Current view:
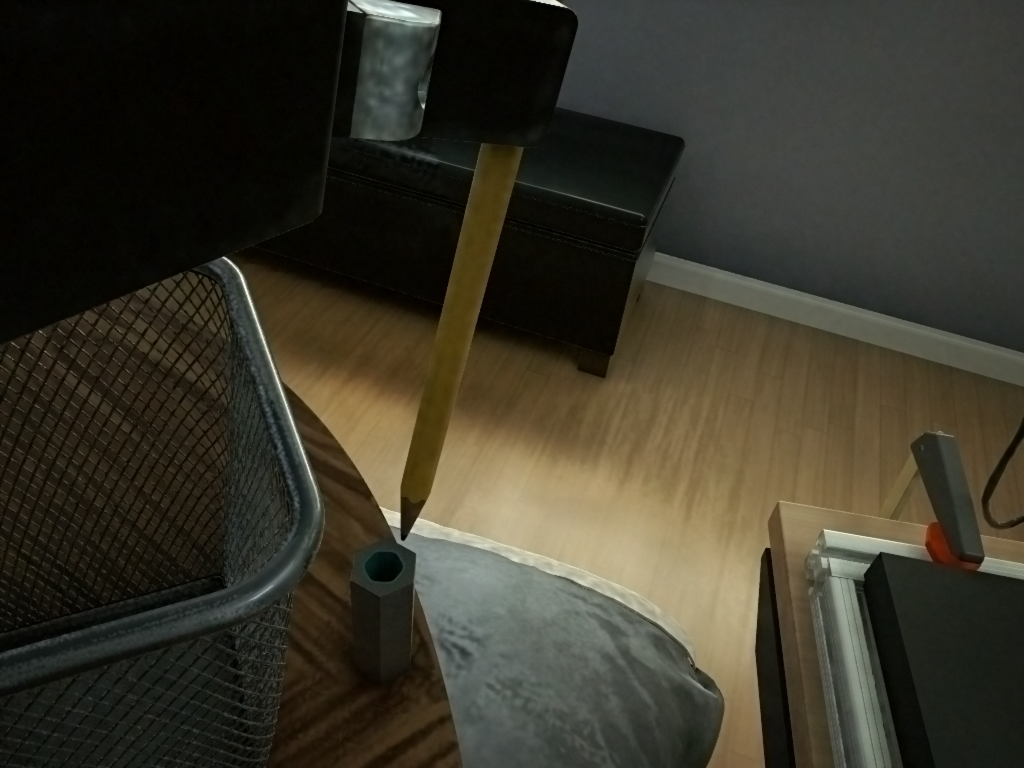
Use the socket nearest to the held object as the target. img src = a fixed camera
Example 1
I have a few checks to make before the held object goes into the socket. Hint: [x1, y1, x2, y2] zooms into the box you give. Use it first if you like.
[340, 470, 510, 640]
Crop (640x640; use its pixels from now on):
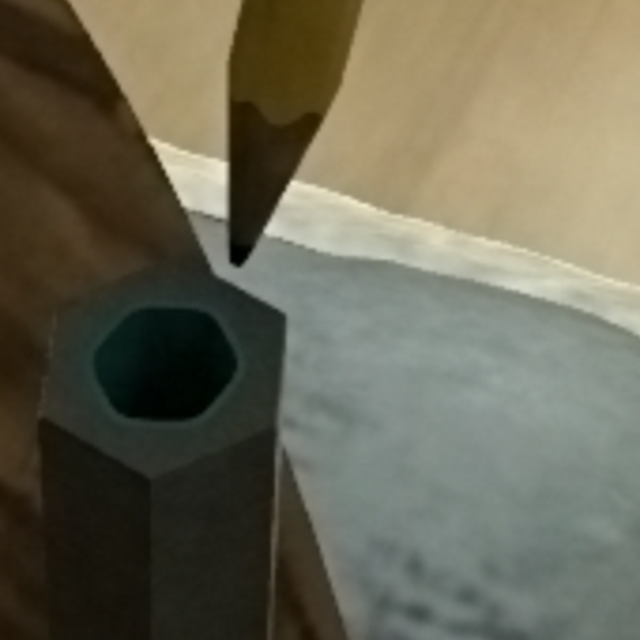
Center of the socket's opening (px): [165, 363]
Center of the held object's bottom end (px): [236, 263]
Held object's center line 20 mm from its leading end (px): [289, 53]
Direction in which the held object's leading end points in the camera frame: [-0.25, 0.79, 0.56]
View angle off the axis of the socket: 34.1°
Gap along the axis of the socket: 1.1 mm
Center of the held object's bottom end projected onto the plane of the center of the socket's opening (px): [236, 273]
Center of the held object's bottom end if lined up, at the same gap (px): [165, 353]
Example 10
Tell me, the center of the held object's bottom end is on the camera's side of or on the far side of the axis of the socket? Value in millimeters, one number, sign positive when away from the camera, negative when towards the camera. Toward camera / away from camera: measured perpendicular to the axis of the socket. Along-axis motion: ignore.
7.1
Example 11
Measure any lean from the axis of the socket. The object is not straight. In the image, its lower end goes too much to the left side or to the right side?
left
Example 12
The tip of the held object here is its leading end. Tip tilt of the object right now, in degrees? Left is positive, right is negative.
+8.7°
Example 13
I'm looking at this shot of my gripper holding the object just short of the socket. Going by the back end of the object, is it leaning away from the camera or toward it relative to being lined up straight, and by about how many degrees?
Away from the camera, 5.3°
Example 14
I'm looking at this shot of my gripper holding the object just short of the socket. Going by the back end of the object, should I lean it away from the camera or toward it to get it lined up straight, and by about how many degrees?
Toward the camera, 5.3°
